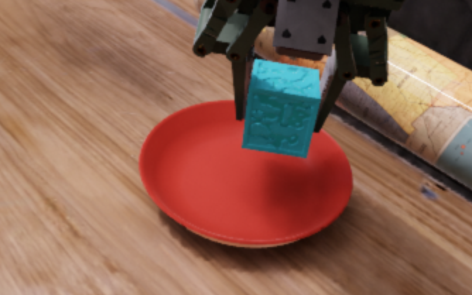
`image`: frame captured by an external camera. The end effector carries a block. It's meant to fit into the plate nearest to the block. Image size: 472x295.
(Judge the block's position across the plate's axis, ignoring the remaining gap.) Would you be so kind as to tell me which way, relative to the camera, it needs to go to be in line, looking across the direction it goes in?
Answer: Toward the camera
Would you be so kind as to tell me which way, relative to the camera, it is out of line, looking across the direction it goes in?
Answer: Away from the camera
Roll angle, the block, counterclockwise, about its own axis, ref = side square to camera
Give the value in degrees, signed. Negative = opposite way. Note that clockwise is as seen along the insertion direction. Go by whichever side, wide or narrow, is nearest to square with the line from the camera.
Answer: 3
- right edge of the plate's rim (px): (350, 177)
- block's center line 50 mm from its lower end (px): (286, 77)
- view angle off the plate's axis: 50°
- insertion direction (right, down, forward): [-0.17, 0.69, 0.70]
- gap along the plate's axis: 0.018 m
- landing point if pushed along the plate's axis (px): (272, 153)
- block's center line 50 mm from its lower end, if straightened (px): (286, 80)
